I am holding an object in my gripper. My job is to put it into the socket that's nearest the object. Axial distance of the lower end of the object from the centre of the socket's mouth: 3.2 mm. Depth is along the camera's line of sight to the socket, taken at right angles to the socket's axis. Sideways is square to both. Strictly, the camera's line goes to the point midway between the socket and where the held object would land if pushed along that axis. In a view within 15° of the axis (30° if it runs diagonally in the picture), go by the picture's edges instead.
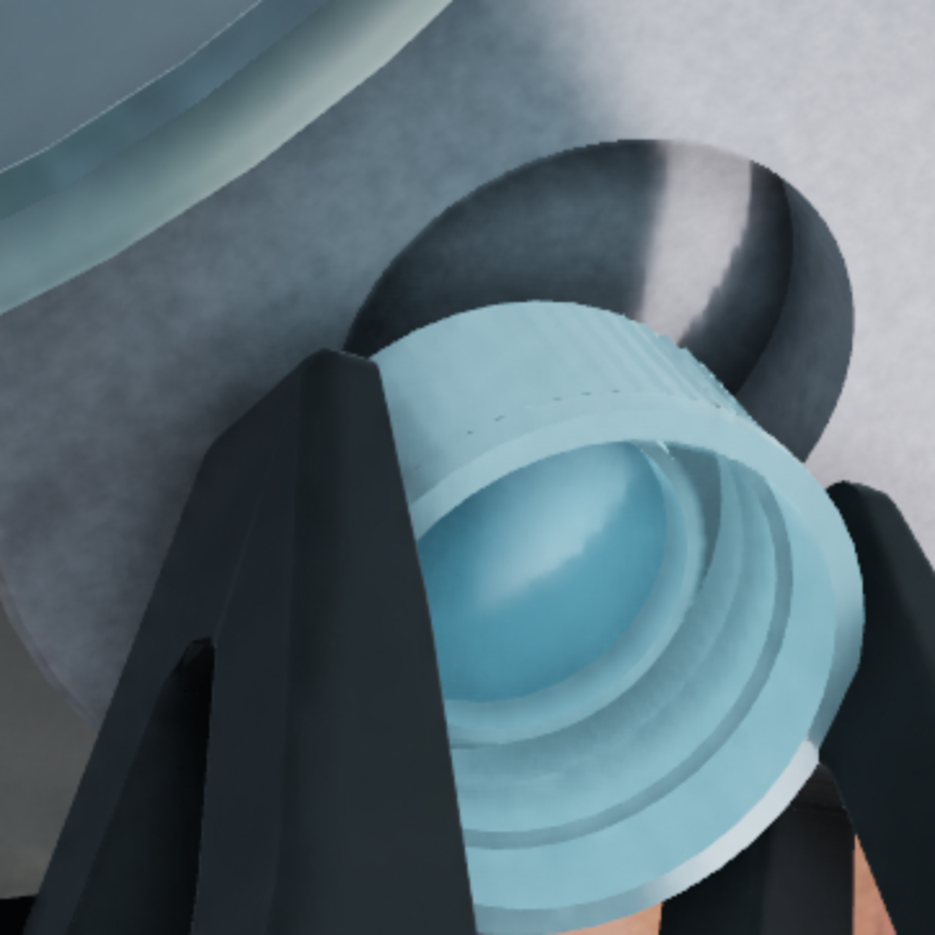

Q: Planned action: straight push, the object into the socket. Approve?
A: No. Tilt the object's back end 5° left and 5° to the far side, pivoting on its leading end. Move the object 9 mm right and 4 mm to the near side. Then slide it straight in.

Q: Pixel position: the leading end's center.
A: (496, 531)

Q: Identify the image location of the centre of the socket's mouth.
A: (600, 381)

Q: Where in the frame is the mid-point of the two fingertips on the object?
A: (560, 460)

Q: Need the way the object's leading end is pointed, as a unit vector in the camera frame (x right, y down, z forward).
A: [-0.34, -0.32, 0.88]

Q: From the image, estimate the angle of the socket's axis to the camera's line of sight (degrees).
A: 39°

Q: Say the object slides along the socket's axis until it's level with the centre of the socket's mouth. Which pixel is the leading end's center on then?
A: (480, 498)

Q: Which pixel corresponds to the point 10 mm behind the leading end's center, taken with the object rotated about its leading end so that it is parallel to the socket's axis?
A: (547, 640)

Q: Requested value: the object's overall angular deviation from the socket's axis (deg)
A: 7°
